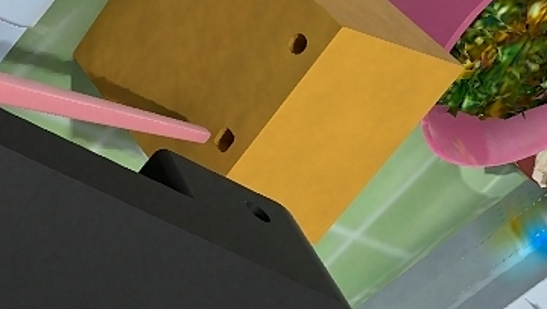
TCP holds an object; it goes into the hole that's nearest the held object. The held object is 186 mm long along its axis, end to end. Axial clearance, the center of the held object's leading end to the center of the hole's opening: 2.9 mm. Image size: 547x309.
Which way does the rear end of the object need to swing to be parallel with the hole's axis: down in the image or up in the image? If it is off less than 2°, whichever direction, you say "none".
none
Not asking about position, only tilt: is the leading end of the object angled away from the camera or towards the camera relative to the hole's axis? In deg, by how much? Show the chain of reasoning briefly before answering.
Leading end at (203, 135)
50 mm back along its center line: (54, 99)
If it were straight, that would be at (33, 92)
The difference has a component of 20.9 px towards the camera
At about 3.16 px/mm, that's 20.9 / 3.16 = 6.6 mm
Its rear end leans asin(6.6 / 50) = 8° that way, so its leading end points away from the camera
Final answer: 8° away
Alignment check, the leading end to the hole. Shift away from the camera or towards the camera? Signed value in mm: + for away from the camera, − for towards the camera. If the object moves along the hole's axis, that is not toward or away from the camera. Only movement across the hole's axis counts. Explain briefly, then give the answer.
Leading end at (203, 135), hole at (224, 139)
Gap along the axis ≈ 2.9 mm
Pushed straight in, it lands at (212, 137)
Its miss has a component of 11.9 px away from the camera
Scale that way ≈ 3.45 px/mm
Offset = 11.9 / 3.45 = 3.4 mm
Final answer: -3.4
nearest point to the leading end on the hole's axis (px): (215, 137)
